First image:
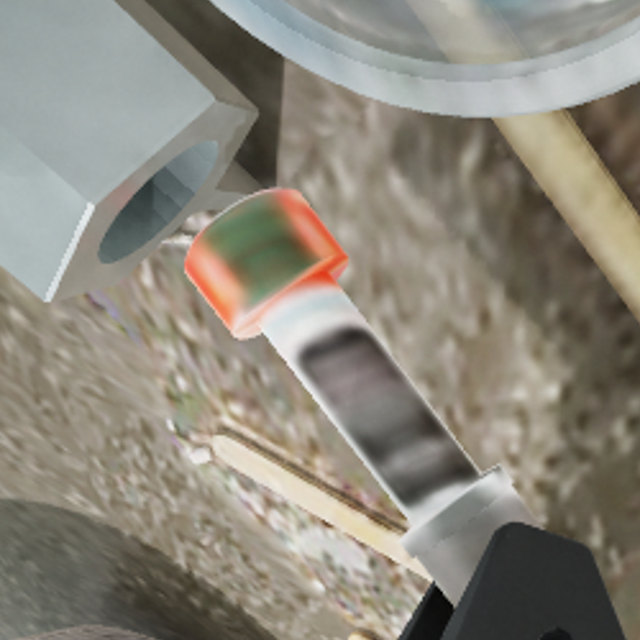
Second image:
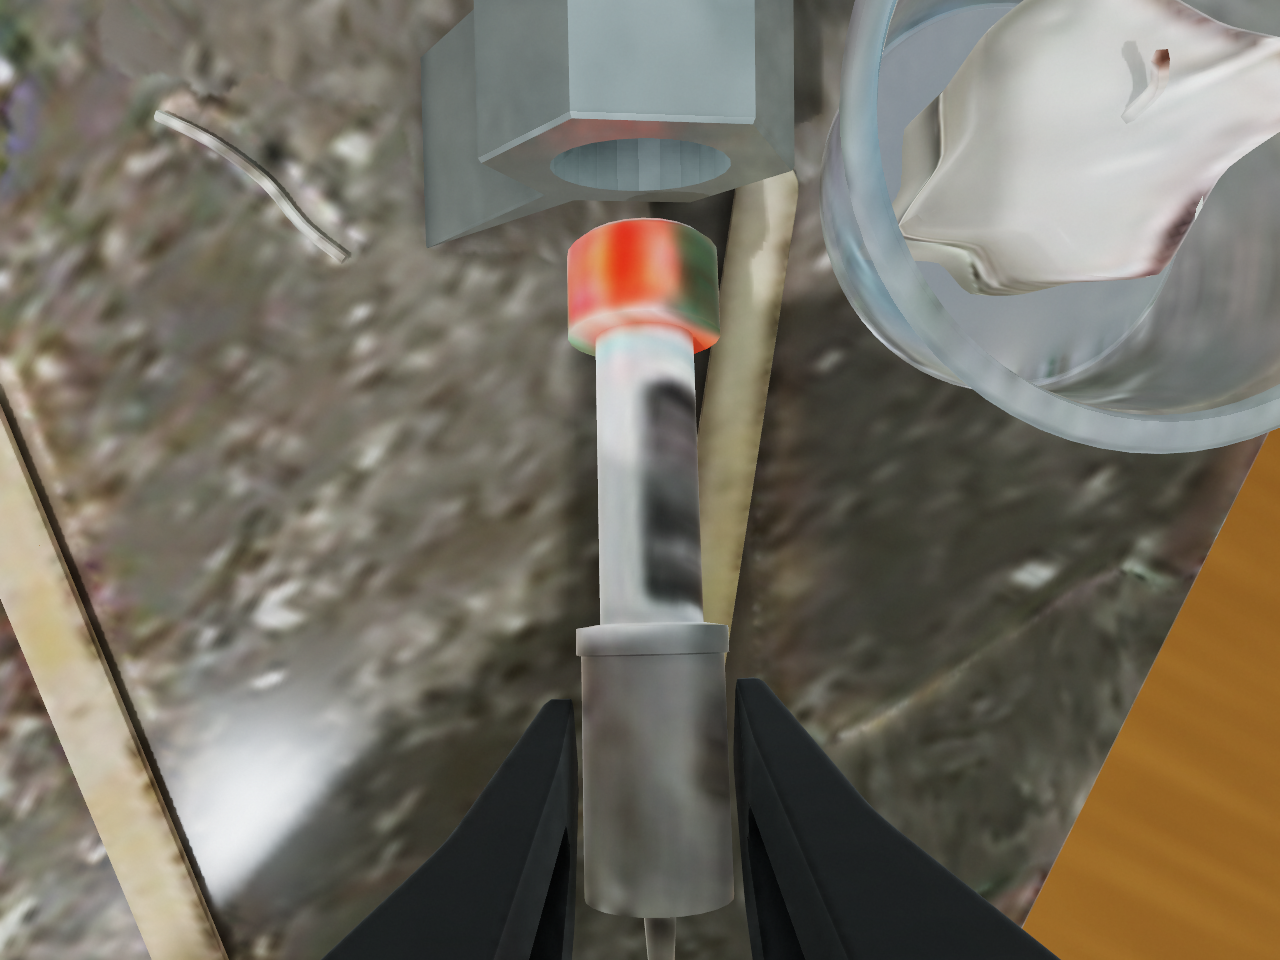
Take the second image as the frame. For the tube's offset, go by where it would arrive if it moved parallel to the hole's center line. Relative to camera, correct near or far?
Near
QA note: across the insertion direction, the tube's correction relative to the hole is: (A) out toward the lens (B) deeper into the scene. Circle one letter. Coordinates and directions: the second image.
A
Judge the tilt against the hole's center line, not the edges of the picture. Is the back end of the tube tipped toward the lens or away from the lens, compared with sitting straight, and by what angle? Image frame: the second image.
Toward the lens, 13.6°
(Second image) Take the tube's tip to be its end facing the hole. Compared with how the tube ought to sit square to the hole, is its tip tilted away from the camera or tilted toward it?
Away from the camera
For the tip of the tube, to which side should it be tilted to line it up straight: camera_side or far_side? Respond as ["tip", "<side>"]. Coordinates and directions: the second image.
["tip", "camera_side"]
